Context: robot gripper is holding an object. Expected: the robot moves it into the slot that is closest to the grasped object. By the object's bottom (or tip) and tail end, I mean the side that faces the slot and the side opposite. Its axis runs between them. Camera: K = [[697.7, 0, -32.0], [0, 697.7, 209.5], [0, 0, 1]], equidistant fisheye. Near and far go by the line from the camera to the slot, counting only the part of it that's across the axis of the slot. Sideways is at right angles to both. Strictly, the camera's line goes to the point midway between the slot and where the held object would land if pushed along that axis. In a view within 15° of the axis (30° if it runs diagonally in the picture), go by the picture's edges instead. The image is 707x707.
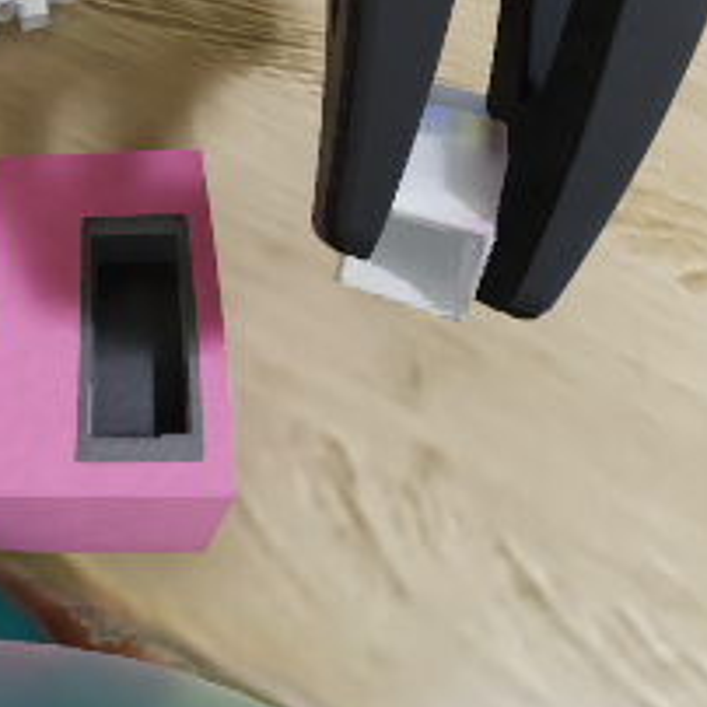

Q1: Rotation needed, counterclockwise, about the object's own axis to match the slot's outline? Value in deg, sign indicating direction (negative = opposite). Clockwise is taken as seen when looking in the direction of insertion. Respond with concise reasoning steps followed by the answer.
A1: Across its bottom, its midline runs from (366, 198) to (476, 230)
Matched to the slot, that would run from (368, 215) to (470, 213)
So it's rolled about 30° clockwise
=> 30

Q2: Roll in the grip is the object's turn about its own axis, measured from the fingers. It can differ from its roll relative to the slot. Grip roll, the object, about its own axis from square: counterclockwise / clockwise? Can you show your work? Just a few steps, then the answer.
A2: Across its bottom, its midline runs from (366, 198) to (476, 230)
Square in the fingers, that would run from (365, 202) to (476, 226)
So it's rolled about 8° clockwise
=> Clockwise

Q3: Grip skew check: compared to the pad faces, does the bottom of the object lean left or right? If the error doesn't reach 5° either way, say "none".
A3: Right

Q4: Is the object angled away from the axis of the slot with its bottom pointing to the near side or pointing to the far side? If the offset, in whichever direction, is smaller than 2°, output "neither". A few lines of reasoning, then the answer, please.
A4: Bottom at (421, 214)
10 mm back along its center line: (446, 103)
If it were straight, that would be at (458, 126)
The difference has a component of 26.0 px to the far side
At about 8.76 px/mm, that's 26.0 / 8.76 = 3.0 mm
Its tail end leans asin(3.0 / 10) = 17° that way, so its bottom points to the near side
=> Near side

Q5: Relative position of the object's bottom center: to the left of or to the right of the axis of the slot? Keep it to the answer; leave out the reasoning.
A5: Right

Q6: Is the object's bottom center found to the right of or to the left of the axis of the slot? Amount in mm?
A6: Right, 24.6 mm
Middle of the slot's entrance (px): (138, 326)
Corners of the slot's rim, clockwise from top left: (91, 235), (178, 232), (192, 434), (87, 436)
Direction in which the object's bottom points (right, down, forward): [0.11, 0.84, 0.53]
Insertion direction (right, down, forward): [0.19, 0.64, 0.75]
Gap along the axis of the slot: 27.0 mm
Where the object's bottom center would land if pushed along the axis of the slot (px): (345, 365)
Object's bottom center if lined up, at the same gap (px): (139, 167)
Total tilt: 18°
